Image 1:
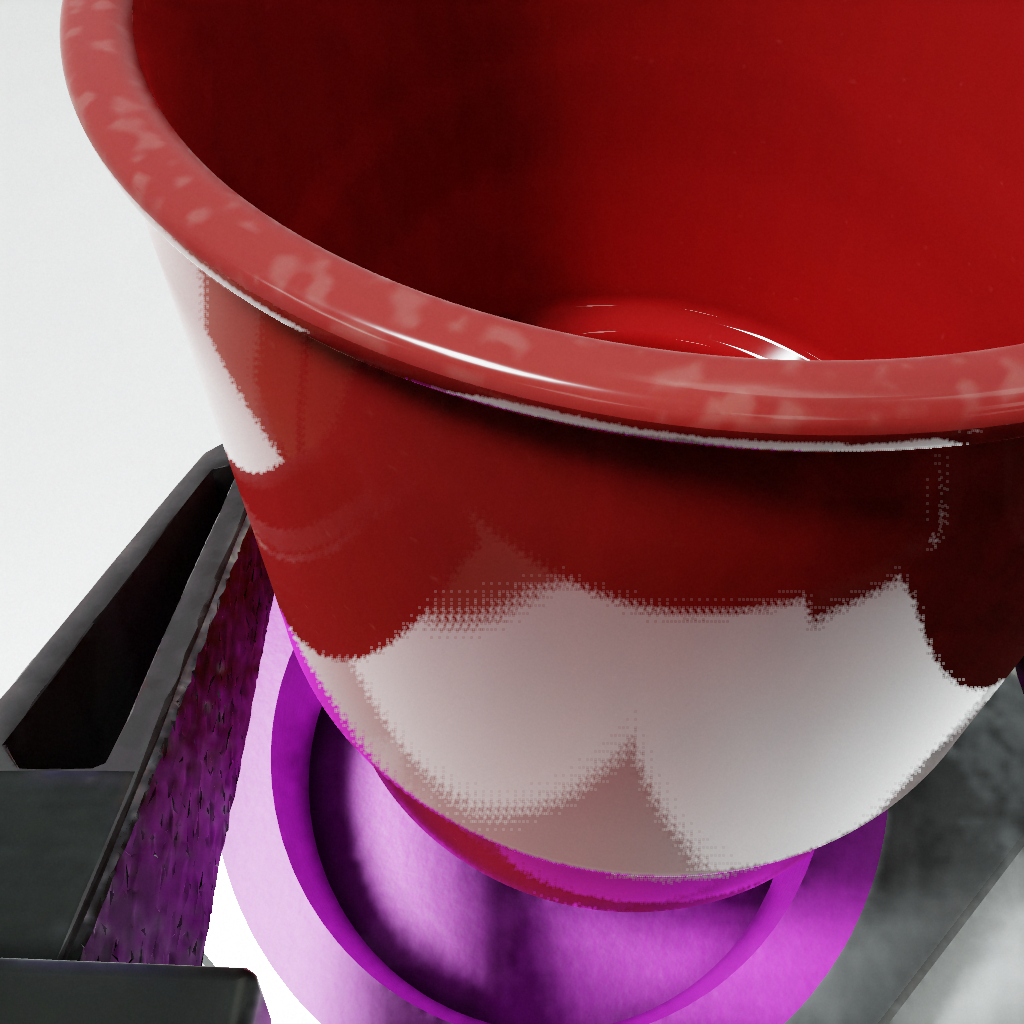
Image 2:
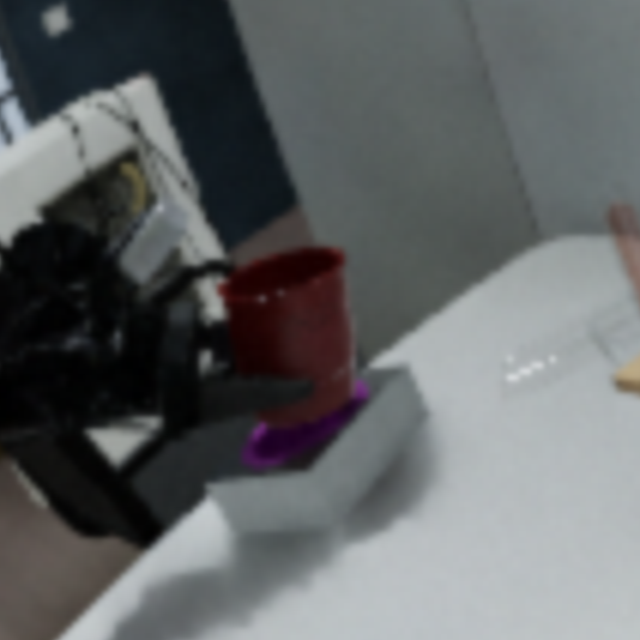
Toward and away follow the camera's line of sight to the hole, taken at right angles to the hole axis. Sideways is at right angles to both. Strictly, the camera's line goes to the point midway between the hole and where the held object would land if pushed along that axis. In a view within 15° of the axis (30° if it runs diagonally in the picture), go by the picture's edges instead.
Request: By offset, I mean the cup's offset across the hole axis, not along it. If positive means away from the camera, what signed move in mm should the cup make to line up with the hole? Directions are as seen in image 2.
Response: +9.9 mm
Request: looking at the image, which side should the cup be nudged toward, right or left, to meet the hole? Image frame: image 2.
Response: left
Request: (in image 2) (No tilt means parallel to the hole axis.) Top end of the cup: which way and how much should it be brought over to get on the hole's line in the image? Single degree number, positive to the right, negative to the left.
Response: -13°
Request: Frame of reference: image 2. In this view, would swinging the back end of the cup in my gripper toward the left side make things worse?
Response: No
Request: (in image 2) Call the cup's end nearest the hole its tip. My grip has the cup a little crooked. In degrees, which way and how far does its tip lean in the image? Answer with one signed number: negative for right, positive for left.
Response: 13°
